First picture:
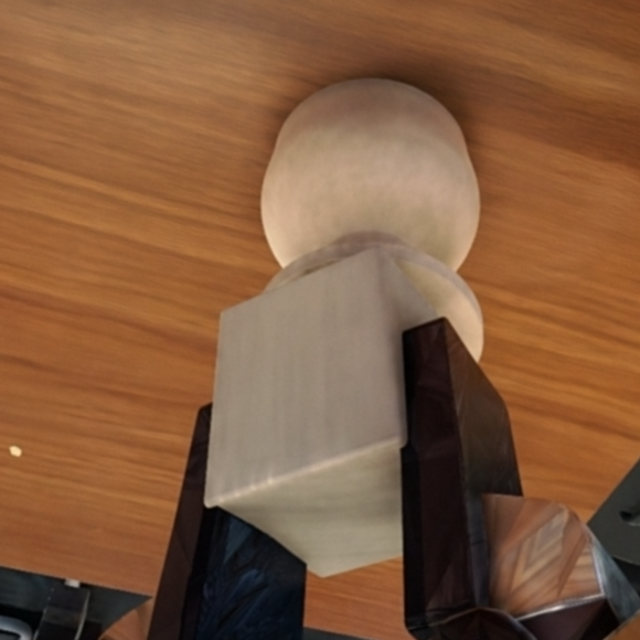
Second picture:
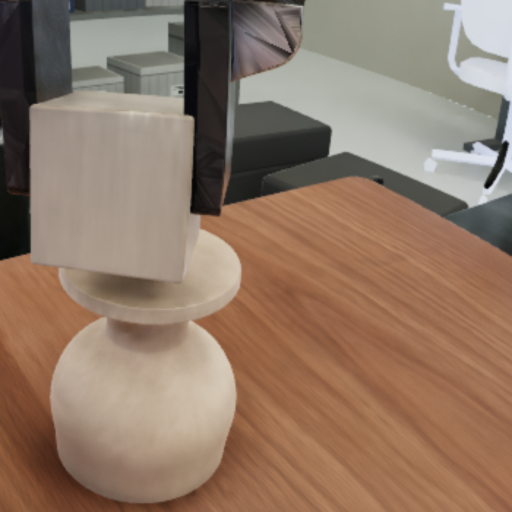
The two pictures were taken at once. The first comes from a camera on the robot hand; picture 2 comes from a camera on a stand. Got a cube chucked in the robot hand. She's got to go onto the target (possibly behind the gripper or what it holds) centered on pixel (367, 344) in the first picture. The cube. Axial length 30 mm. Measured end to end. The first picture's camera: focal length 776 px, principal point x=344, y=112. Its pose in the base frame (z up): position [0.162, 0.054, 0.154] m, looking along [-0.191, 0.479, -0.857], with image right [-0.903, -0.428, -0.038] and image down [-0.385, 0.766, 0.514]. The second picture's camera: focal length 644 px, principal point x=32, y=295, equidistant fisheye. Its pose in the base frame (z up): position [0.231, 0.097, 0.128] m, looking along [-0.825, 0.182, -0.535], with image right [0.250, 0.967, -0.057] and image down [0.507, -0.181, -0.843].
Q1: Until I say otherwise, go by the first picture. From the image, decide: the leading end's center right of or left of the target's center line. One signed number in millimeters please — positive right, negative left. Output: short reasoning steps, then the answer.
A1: Leading end at x=344, y=325, target at x=367, y=344
Gap along the axis ≈ 8.9 mm
Pushed straight on, it lands at x=346, y=286
Its miss has a component of 23.0 px left
Scale that way ≈ 5.8 px/mm
Offset = 23.0 / 5.8 = 4.0 mm
So: -4.0

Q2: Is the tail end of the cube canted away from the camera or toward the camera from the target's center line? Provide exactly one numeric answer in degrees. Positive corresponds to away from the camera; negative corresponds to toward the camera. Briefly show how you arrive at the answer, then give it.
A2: If it were straight, the cube would be seen about 46° from end-on
It's seen about 54° from end-on
Its tail end leans 54 - 46 = 8° away from the camera, so its leading end points toward the camera
So: 8

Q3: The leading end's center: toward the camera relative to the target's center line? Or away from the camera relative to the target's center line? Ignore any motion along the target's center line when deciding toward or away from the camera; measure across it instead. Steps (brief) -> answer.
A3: The first picture: leading end at x=344, y=325, target at x=367, y=344
The second picture: leading end at x=121, y=249, target at x=150, y=258
Let g be the gap along the axis, d the offset away from the first picture's camera, and s the offset to the right in the first picture
s ≈ -4.0 mm
In the first picture it looks -2.7 mm out along the axis: 0.74 g + 0.67 d + 0.01 s = -2.7
In the second picture it looks -5.9 mm across the axis (right is positive): 0.65 d - 0.76 s = -5.9
Solving: g = 8.9 mm, d = -13.8 mm
So: toward

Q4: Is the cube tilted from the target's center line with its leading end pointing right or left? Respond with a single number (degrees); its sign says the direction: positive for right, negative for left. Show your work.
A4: Leading end at x=344, y=325
20 mm back along its center line: x=349, y=447
If it were straight, that would be at x=338, y=435
The difference has a component of 10.9 px right
At about 7.28 px/mm, that's 10.9 / 7.28 = 1.5 mm
Its tail end leans asin(1.5 / 20) = 4° that way, so its leading end points left
So: -4
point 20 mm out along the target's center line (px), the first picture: x=366, y=443
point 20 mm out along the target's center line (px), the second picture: x=153, y=174
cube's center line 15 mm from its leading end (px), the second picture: x=125, y=176
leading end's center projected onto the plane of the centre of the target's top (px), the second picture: x=120, y=287
